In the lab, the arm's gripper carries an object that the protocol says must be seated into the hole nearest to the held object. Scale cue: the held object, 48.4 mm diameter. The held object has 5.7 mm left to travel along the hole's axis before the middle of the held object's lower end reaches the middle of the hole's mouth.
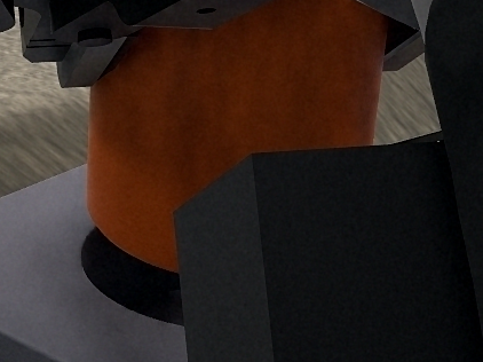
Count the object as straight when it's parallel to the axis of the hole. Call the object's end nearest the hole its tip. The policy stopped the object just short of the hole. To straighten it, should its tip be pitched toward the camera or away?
Its tip should be pitched toward the camera.

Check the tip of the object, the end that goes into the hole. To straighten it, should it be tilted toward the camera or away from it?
Toward the camera

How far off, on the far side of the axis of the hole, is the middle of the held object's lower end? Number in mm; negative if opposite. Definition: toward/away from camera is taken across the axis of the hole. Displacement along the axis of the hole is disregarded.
8.1

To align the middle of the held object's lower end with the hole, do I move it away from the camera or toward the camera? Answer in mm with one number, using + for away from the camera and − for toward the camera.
-8.1

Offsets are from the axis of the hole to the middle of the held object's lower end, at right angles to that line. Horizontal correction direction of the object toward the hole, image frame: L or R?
R

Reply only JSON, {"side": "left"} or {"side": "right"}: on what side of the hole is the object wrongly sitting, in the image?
{"side": "left"}

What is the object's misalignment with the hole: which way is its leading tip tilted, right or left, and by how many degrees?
Left, 1.7 degrees

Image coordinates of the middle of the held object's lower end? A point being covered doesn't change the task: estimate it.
x=225, y=205

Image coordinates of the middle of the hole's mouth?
x=234, y=256

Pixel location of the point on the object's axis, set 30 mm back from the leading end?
x=237, y=50

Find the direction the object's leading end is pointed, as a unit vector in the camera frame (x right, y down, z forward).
[-0.08, 0.87, 0.49]

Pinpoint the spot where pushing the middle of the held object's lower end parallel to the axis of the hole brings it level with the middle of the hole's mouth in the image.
x=223, y=234
